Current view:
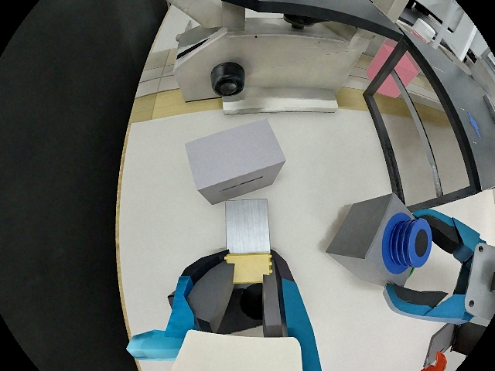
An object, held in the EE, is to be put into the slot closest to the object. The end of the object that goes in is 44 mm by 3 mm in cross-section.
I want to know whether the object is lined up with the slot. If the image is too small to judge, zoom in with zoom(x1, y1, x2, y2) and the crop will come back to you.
zoom(140, 140, 310, 310)
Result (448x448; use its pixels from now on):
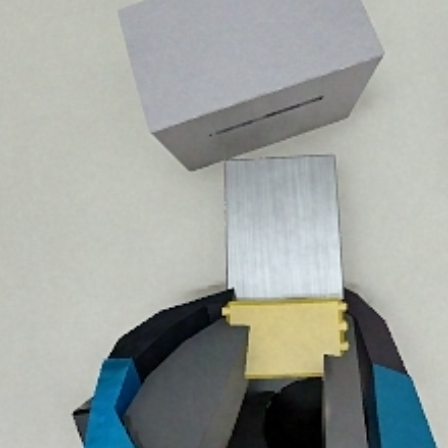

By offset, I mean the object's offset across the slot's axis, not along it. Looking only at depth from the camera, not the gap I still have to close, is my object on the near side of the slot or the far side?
It's on the far side.

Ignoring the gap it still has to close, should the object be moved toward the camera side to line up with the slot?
Yes

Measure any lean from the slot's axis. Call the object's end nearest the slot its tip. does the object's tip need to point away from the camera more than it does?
no

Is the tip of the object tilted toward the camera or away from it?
away

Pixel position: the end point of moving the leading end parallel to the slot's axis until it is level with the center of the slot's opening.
(267, 124)

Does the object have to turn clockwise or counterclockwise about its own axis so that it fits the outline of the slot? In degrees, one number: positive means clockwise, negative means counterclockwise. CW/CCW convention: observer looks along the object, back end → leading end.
4

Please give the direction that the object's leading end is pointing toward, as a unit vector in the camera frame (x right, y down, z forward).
[-0.04, -0.94, 0.35]

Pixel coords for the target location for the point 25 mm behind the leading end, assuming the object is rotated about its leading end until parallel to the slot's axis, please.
(301, 216)

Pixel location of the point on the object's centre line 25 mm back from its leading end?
(282, 219)

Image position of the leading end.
(279, 157)

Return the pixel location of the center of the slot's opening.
(266, 116)
